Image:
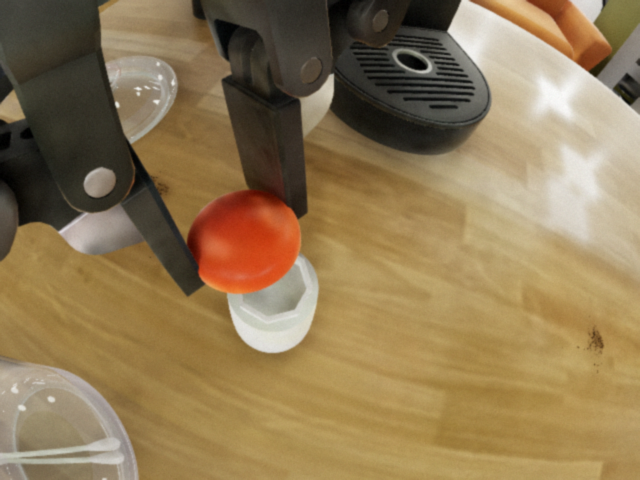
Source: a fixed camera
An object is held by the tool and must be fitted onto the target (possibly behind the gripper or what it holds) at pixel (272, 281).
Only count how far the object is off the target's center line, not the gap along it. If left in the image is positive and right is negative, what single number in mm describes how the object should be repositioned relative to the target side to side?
-7 mm

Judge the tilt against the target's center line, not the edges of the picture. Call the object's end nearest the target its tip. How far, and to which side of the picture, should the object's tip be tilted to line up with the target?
7° to the left

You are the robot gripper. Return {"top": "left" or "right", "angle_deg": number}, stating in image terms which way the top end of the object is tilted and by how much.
{"top": "left", "angle_deg": 7}

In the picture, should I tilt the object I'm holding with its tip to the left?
Yes

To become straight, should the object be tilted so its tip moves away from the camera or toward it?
It should be tilted so its tip moves away from the camera.

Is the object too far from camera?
Yes
